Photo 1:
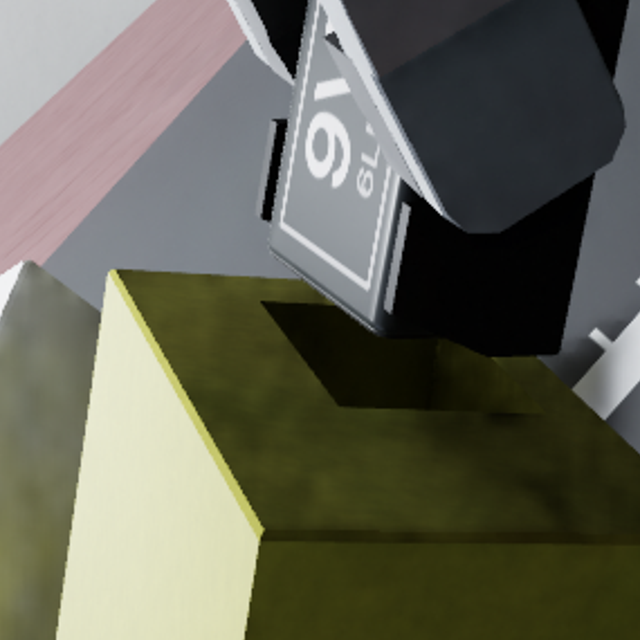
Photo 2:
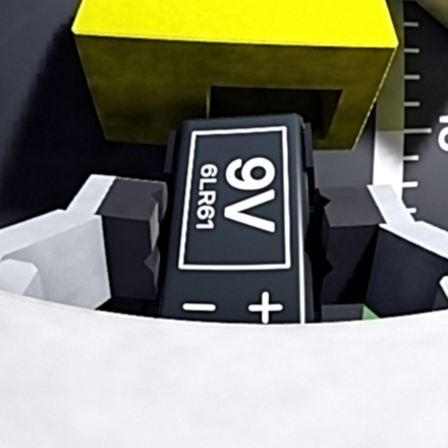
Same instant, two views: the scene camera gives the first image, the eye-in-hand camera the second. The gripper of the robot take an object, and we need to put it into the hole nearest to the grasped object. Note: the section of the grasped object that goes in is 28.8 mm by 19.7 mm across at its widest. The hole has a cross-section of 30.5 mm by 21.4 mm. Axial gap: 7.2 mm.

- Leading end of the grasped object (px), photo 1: [401, 305]
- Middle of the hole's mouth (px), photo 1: [396, 354]
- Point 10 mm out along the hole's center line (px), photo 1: [412, 261]
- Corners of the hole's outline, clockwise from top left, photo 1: [259, 300], [444, 310], [548, 414], [339, 407]
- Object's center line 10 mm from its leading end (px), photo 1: [419, 208]
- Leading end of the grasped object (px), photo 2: [246, 134]
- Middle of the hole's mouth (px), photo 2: [271, 115]
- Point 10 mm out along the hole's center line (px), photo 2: [272, 151]
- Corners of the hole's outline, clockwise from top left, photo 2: [206, 85], [342, 89], [325, 139], [207, 136]
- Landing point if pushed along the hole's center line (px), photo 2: [246, 108]
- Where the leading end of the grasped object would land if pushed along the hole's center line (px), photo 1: [390, 374]
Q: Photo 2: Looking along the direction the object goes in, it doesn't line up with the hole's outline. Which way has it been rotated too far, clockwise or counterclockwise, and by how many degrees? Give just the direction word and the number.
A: counterclockwise 11
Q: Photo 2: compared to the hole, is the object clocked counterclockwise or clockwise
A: counterclockwise
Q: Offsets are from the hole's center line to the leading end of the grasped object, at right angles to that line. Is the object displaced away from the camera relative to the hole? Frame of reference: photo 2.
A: No
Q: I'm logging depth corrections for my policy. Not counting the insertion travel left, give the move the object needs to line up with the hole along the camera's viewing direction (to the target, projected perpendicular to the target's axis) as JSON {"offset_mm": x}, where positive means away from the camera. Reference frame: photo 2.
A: {"offset_mm": 3.1}
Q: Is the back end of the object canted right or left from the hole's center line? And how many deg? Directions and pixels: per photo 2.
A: 1° left
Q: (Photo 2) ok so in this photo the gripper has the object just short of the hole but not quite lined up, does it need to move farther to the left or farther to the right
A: farther to the right
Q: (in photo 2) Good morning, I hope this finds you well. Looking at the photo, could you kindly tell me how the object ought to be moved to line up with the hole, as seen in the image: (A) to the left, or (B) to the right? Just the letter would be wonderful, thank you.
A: B
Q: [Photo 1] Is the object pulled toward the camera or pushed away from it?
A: pulled
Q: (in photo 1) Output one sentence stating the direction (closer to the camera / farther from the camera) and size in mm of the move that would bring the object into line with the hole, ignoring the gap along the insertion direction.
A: Move it 6.5 mm farther from the camera.
